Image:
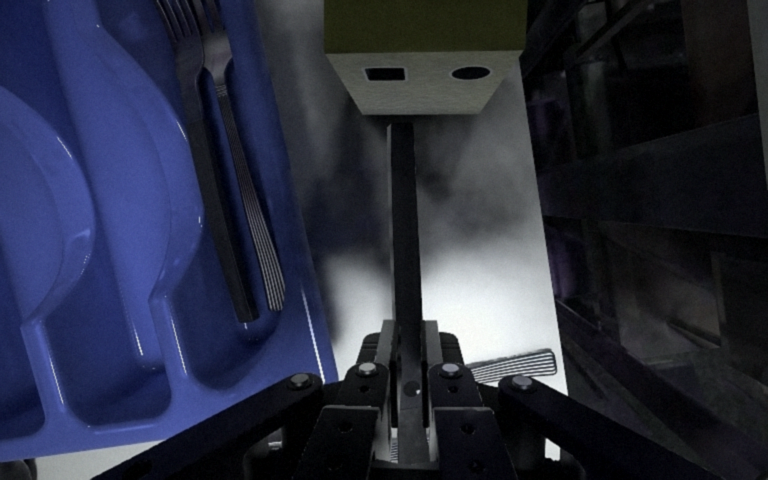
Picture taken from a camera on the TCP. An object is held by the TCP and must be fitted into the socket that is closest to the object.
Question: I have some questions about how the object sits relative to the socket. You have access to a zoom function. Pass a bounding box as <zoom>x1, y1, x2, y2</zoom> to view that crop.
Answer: <zoom>310, 10, 490, 190</zoom>
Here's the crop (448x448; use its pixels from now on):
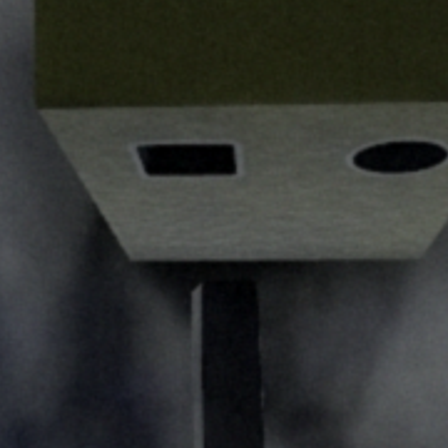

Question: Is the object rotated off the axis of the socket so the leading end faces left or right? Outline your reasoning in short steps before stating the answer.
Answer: Leading end at [224, 284]
10 mm back along its center line: [226, 353]
If it were straight, that would be at [222, 353]
The difference has a component of 4.3 px right
At about 6.68 px/mm, that's 4.3 / 6.68 = 0.6 mm
Its tail end leans asin(0.6 / 10) = 3° that way, so its leading end points left
Answer: Left

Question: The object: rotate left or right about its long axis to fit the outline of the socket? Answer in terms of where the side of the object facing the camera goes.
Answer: Left

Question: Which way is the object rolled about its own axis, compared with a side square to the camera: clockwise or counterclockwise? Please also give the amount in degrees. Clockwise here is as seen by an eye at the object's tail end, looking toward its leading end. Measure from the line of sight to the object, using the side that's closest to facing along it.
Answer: 13 deg clockwise

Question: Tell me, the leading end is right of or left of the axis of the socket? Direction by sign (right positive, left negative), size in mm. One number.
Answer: 5.7

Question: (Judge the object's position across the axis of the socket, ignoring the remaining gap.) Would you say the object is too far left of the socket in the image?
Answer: No

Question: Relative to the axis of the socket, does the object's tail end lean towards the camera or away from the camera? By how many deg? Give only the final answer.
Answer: 2 deg away

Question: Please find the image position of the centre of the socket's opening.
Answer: [188, 160]

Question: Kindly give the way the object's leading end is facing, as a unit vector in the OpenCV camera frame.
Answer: [-0.05, -0.99, -0.14]

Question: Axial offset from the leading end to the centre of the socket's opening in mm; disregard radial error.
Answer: 17.7 mm

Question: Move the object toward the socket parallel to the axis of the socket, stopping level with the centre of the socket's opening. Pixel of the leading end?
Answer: [227, 160]

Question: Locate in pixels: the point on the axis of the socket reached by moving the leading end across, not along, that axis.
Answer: [185, 284]
